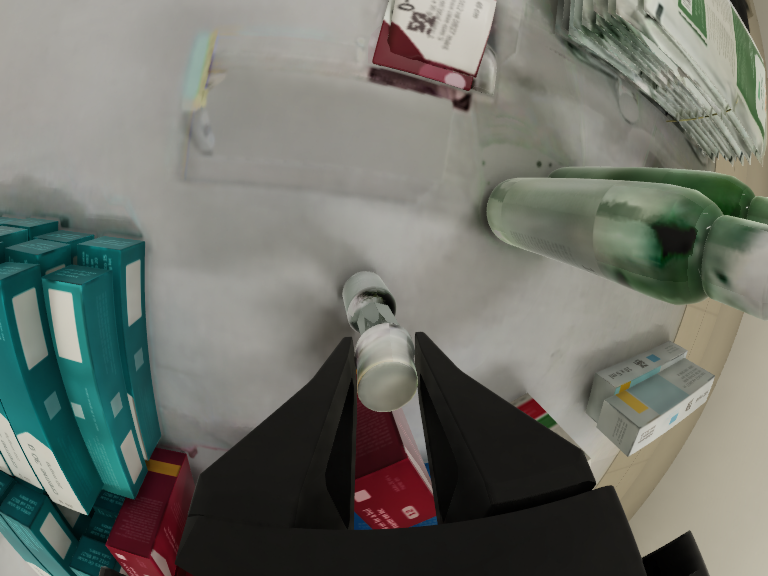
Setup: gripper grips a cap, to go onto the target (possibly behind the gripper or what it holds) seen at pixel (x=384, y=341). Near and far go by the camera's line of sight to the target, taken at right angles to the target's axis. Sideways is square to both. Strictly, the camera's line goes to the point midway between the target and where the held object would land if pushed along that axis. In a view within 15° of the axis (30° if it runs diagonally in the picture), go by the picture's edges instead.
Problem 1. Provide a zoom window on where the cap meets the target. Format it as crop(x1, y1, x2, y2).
crop(320, 280, 460, 420)
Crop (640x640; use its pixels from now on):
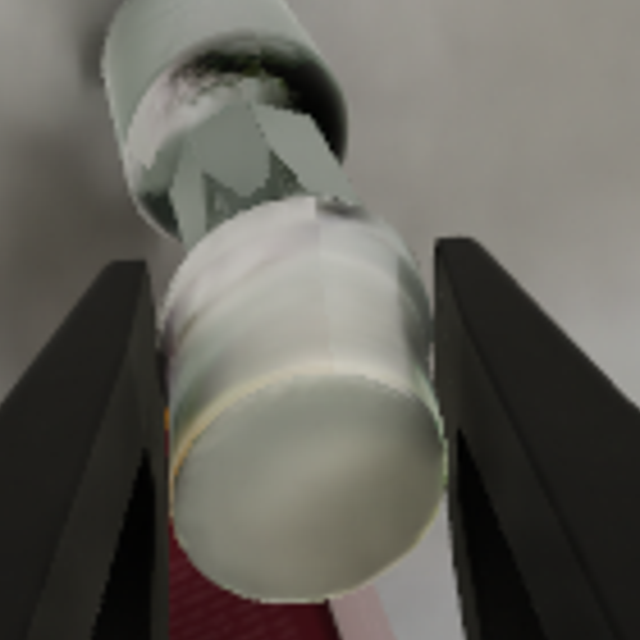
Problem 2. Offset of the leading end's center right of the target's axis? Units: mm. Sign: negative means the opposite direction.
-1.6
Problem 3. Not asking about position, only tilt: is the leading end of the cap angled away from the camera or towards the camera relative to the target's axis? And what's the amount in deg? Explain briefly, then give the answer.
If it were straight, the cap would be seen about 29° from end-on
It's seen about 23° from end-on
Its rear end leans 29 - 23 = 6° towards the camera, so its leading end points away from the camera
Final answer: away, 6°
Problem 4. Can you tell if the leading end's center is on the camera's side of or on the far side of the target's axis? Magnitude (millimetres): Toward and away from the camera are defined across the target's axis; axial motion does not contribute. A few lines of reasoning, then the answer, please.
Leading end at (291, 315), target at (296, 278)
Gap along the axis ≈ 10.0 mm
Pushed straight on, it lands at (270, 264)
Its miss has a component of 23.8 px towards the camera
Scale that way ≈ 10.11 px/mm
Offset = 23.8 / 10.11 = 2.4 mm
Final answer: camera's side, 2.4 mm
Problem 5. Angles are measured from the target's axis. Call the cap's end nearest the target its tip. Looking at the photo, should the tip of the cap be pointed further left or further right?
It should be pointed further left.
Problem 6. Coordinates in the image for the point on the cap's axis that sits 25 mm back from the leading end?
(305, 461)
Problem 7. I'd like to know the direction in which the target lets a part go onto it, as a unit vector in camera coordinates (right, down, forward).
[-0.18, -0.28, 0.94]
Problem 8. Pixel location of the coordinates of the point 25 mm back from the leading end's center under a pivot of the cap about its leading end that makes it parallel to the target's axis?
(358, 479)
